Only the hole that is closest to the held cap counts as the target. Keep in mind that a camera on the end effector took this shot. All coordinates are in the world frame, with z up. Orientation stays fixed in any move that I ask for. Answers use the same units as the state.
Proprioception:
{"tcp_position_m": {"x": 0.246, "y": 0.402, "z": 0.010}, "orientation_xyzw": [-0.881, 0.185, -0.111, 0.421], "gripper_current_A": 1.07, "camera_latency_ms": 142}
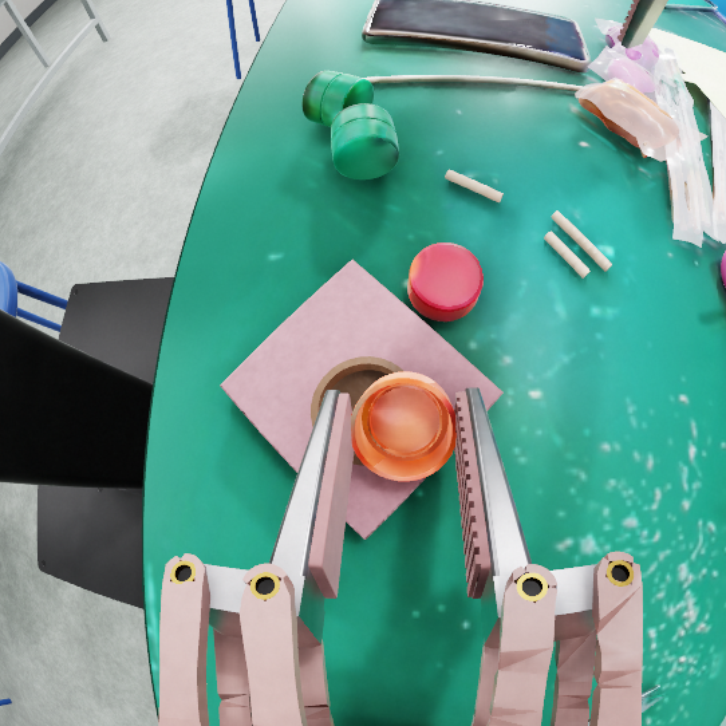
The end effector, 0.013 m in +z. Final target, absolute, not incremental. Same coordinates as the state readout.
{"x": 0.246, "y": 0.402, "z": 0.023}
